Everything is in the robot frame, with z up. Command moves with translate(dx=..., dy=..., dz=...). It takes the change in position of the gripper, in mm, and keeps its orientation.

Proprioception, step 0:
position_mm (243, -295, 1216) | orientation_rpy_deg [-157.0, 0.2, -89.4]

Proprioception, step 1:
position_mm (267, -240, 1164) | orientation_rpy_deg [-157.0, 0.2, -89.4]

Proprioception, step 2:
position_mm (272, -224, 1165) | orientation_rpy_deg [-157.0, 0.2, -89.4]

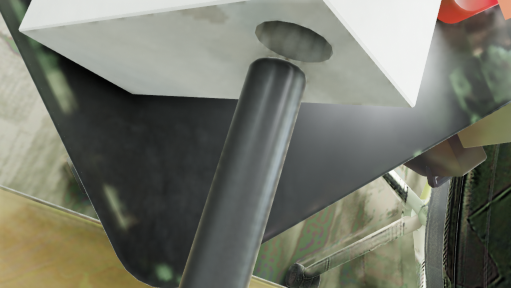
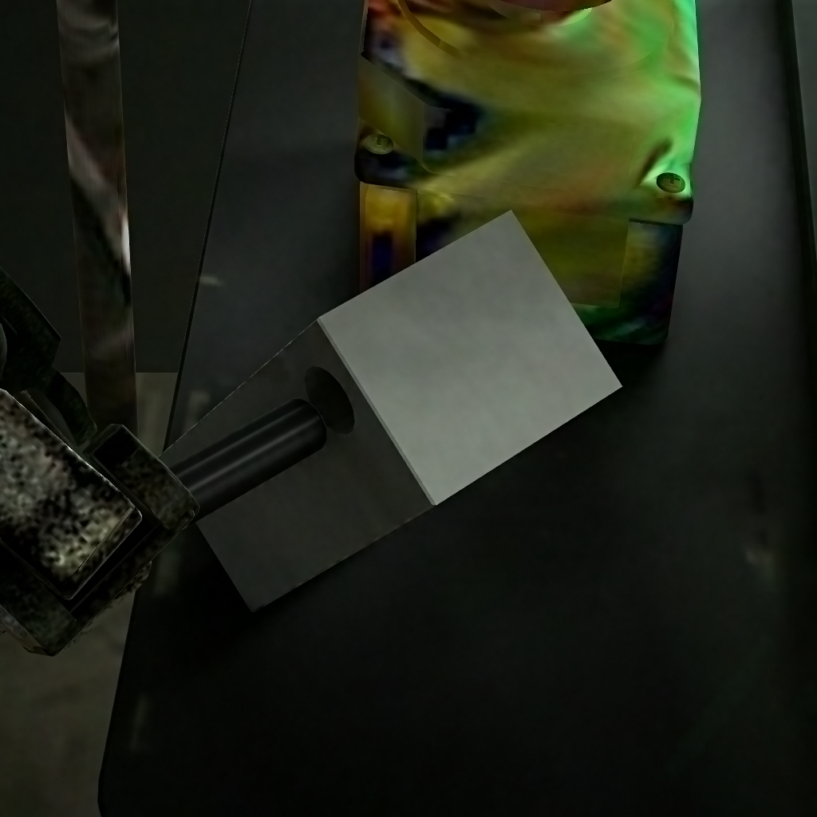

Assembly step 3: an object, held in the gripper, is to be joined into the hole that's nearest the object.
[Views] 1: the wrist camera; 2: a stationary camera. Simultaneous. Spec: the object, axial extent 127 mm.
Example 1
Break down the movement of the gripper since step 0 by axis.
(29, 71, -51)

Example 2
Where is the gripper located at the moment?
(272, -224, 1165)

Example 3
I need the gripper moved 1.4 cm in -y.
translate(dx=0, dy=-14, dz=0)
